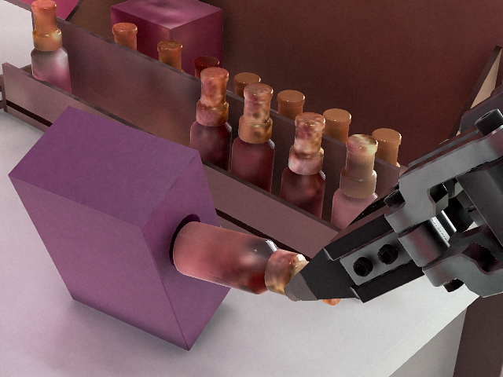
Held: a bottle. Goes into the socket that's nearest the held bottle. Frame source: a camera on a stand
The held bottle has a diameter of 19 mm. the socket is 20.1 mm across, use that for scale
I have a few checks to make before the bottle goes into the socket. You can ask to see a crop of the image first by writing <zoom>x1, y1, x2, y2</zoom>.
<zoom>140, 147, 370, 377</zoom>
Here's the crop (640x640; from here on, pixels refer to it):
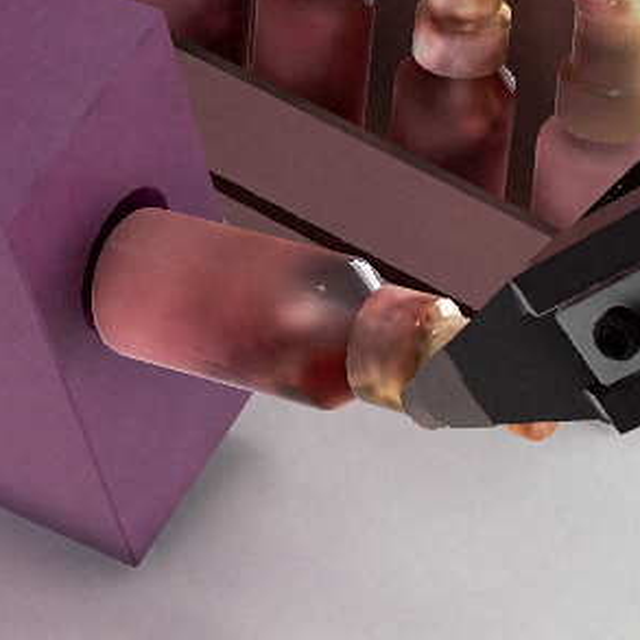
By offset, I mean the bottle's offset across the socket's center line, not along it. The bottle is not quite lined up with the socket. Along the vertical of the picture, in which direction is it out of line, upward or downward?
Downward
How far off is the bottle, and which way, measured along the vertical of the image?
1.9 mm toward the bottom
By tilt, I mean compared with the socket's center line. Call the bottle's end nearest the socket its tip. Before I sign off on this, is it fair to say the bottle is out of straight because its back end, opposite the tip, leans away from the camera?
No
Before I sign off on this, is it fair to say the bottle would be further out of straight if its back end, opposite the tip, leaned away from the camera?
No
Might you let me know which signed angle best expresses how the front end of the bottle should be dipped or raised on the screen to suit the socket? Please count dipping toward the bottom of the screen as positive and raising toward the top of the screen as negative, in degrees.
-6°
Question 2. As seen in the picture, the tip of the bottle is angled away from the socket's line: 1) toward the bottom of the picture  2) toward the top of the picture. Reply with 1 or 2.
1
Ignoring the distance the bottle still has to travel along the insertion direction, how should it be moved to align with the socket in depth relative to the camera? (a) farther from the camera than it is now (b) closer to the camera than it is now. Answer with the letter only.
a
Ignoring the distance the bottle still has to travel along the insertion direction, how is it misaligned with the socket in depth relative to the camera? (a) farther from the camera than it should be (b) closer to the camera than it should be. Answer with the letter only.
b
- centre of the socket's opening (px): (126, 261)
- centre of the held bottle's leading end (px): (128, 277)
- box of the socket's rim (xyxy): [81, 186, 169, 335]
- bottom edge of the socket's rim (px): (96, 335)
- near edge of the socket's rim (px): (91, 247)
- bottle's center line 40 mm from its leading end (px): (408, 349)
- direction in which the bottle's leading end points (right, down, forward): [-0.86, -0.18, 0.48]
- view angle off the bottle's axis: 58 degrees
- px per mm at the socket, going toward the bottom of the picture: 7.9
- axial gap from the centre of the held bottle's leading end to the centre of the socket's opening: 3.6 mm
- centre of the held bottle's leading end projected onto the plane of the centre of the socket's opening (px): (104, 268)
